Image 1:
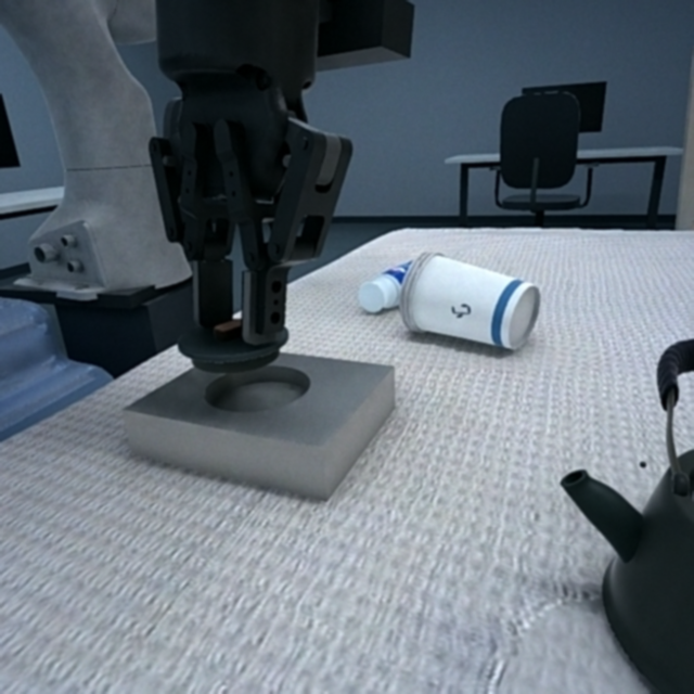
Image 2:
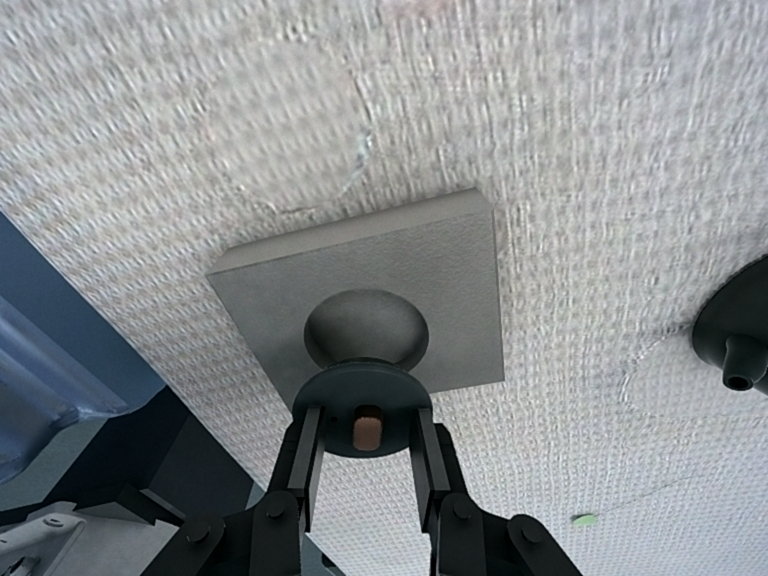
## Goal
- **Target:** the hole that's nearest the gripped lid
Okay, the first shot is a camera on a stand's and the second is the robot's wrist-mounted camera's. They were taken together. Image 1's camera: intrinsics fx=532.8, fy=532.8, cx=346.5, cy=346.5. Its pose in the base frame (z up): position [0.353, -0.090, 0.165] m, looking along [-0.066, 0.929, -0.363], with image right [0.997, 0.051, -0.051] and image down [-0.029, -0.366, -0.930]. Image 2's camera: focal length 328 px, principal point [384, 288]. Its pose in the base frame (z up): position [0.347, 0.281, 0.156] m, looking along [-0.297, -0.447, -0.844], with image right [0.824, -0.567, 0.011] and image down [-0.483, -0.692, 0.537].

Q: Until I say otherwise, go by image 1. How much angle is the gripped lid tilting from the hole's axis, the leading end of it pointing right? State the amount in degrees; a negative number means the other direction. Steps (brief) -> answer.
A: Leading end at [236, 356]
10 mm back along its center line: [234, 339]
If it were straight, that would be at [234, 339]
The difference has a component of 0.4 px right
At about 1.83 px/mm, that's 0.4 / 1.83 = 0.2 mm
Its rear end leans asin(0.2 / 10) = 1° that way, so its leading end points left
Answer: -1
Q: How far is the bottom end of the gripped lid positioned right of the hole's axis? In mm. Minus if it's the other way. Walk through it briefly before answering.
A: Leading end at [236, 356], hole at [257, 386]
Gap along the axis ≈ 24.0 mm
Pushed straight in, it lands at [241, 394]
Its miss has a component of 17.1 px left
Scale that way ≈ 1.73 px/mm
Offset = 17.1 / 1.73 = 9.9 mm
Answer: -9.9
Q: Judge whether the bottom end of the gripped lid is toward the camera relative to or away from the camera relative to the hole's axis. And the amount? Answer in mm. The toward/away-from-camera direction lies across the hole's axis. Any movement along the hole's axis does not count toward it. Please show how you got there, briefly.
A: Image 1: leading end at [236, 356], hole at [257, 386]
Image 2: leading end at [363, 395], hole at [366, 340]
Let g be the gap along the axis, d the offset away from image 1's camera, and s the offset to the right in image 1
s ≈ -9.9 mm
In image 1 it looks 18.7 mm out along the axis: 0.91 g + 0.42 d + 0.01 s = 18.7
In image 2 it looks 0.0 mm across the axis (right is positive): -0.81 d + 0.59 s = 0.0
Solving: g = 24.0 mm, d = -7.2 mm
Answer: Toward, 7.2 mm
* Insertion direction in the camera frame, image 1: [0.05, 0.93, 0.36]
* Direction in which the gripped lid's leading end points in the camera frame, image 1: [0.03, 0.93, 0.36]
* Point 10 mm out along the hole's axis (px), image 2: [365, 354]
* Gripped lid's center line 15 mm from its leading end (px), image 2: [362, 423]
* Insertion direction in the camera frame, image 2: [-0.01, -0.54, 0.84]
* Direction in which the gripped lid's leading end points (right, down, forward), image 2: [-0.03, -0.53, 0.85]
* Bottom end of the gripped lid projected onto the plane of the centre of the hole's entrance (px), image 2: [365, 358]
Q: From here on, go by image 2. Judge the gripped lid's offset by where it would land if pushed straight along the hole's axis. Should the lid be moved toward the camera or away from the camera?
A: toward the camera
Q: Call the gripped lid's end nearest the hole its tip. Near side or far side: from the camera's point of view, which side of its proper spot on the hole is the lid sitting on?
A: Far side
